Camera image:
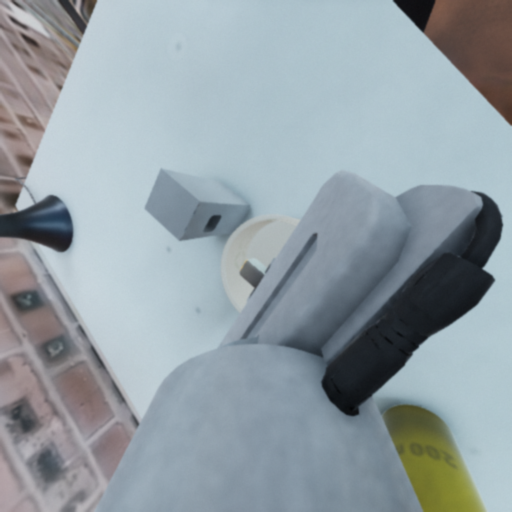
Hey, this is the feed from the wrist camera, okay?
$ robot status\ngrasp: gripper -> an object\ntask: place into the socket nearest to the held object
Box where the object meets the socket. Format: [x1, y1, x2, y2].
[170, 200, 280, 310]
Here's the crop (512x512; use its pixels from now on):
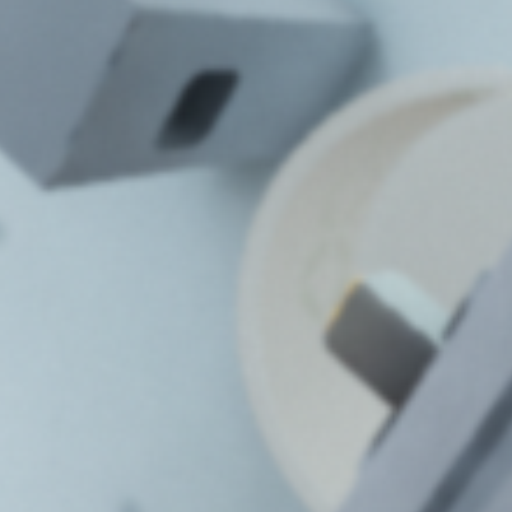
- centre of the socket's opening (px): [198, 110]
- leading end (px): [353, 302]
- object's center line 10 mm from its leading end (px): [389, 333]
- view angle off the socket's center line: 64°
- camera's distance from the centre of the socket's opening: 21.3 cm
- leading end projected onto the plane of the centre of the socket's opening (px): [186, 155]
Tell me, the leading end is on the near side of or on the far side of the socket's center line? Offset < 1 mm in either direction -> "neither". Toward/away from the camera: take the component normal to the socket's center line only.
far side
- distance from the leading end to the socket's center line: 13 mm
